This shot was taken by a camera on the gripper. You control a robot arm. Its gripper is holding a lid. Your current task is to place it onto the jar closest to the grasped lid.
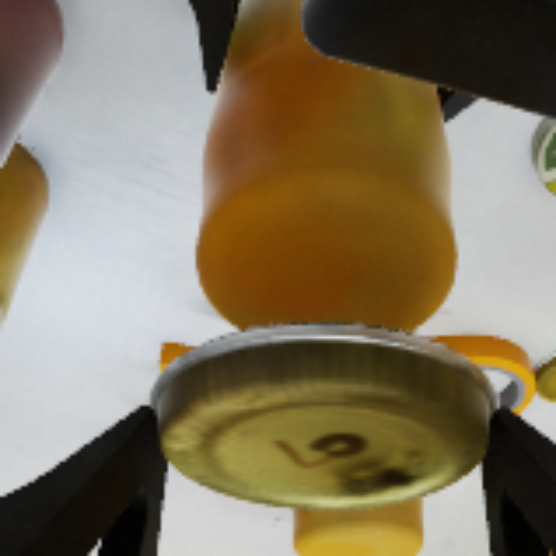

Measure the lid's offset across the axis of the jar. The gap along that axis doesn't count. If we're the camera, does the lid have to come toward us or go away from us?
toward us
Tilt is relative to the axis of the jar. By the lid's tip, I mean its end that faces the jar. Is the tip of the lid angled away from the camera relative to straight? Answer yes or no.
no
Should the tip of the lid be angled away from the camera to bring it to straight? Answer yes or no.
yes
